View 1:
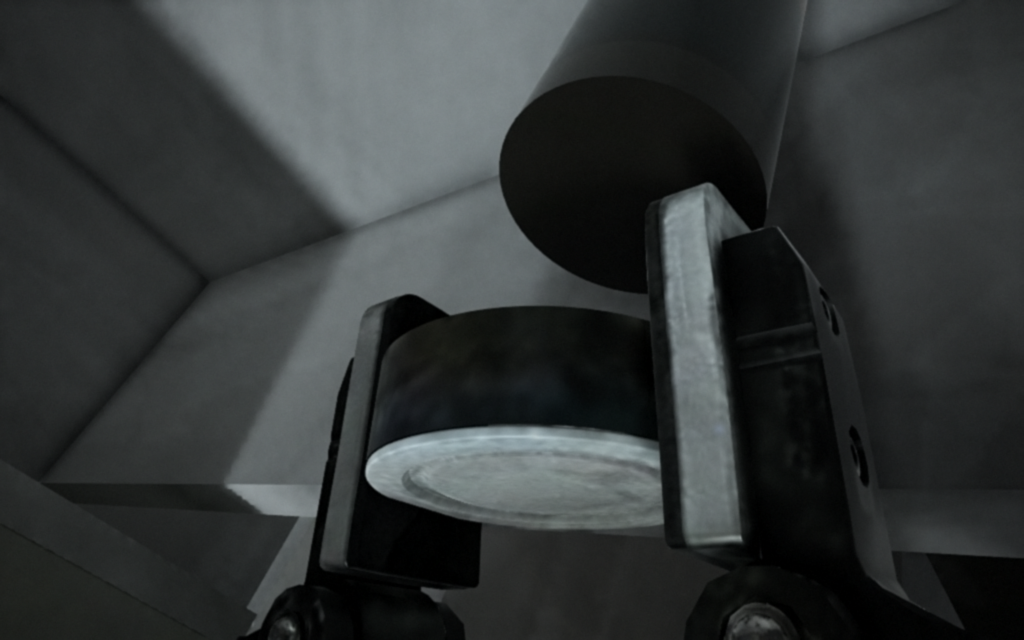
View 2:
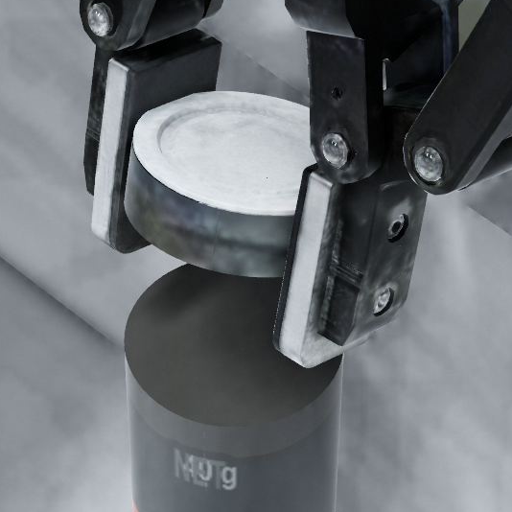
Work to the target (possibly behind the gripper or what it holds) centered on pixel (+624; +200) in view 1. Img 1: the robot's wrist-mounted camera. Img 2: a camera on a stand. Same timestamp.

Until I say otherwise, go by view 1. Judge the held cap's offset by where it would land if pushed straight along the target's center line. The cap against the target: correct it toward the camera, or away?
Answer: toward the camera

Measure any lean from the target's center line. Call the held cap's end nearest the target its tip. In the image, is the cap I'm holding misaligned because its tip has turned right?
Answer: No

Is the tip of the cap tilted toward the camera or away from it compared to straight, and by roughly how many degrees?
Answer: Toward the camera, 9°

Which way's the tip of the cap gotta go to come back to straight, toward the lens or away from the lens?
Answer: Away
